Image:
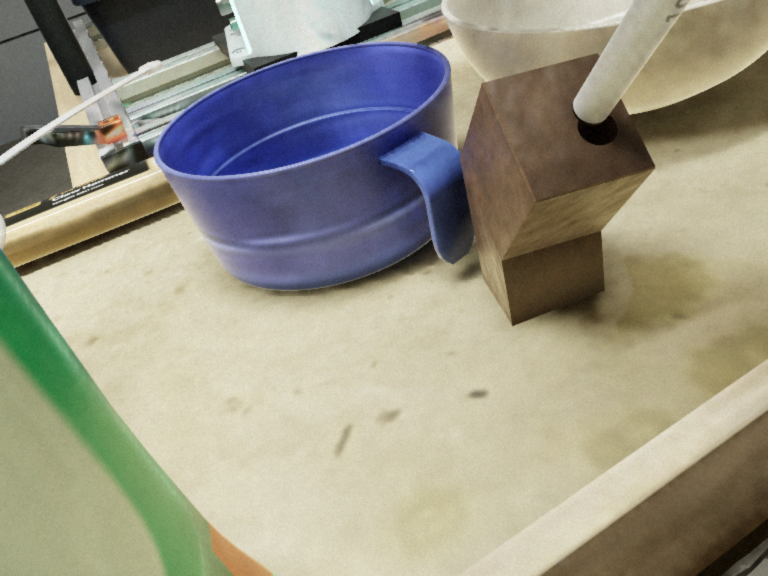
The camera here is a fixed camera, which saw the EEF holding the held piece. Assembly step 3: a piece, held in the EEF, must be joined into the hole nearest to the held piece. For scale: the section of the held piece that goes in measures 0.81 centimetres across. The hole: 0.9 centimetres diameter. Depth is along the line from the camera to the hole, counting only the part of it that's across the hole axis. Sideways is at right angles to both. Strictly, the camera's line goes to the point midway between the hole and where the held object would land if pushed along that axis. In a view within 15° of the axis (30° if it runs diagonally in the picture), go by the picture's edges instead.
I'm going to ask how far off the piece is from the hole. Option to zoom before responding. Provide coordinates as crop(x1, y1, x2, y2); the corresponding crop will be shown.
crop(490, 10, 670, 190)
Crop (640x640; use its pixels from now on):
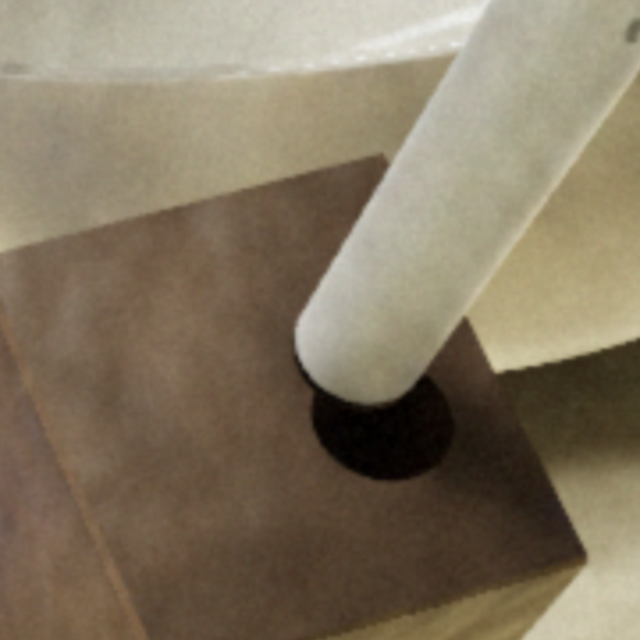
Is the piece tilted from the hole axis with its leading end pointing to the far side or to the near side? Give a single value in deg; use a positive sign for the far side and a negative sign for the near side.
1
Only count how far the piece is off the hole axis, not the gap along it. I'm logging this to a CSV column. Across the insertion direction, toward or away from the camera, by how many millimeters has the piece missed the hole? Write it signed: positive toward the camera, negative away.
-1
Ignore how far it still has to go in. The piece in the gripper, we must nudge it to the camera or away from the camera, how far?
To the camera, 1 mm.
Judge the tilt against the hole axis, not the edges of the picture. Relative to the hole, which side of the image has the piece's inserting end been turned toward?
Left
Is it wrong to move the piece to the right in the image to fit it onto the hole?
No
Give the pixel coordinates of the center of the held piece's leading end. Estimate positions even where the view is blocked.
(352,358)
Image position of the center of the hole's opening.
(382,418)
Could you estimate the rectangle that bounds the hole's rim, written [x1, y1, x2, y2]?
[311, 356, 453, 481]
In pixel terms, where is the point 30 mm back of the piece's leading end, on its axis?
(568,28)
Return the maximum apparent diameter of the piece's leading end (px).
132 px
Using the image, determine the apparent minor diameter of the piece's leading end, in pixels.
110 px
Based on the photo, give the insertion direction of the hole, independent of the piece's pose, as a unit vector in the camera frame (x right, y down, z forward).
[-0.04, 0.32, 0.95]
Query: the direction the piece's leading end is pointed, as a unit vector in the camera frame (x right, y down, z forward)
[-0.06, 0.29, 0.95]
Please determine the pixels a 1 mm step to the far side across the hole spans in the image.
13.5
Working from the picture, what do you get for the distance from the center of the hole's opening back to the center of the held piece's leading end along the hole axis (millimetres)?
2 mm
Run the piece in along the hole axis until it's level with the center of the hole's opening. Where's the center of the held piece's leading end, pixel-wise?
(341,377)
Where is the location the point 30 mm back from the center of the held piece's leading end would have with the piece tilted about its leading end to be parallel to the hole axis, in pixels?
(551,14)
